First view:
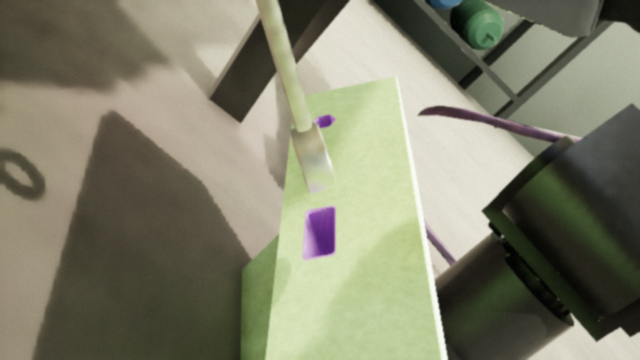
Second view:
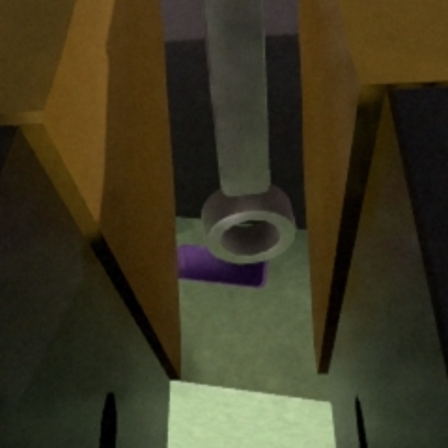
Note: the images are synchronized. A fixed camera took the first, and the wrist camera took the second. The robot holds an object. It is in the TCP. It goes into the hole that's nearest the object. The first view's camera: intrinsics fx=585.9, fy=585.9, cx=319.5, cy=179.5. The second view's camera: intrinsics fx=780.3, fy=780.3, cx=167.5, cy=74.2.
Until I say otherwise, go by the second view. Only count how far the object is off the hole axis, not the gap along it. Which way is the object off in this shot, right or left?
It's off to the right.
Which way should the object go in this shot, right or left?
It should go left.
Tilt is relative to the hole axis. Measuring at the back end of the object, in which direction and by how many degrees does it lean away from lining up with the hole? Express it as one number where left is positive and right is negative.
+2.0°
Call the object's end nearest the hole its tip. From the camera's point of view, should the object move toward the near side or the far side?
Toward the far side.
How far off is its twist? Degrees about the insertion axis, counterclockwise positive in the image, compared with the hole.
+13.9
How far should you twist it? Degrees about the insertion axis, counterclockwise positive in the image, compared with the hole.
-13.9
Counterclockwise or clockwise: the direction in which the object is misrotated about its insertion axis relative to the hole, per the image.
counterclockwise
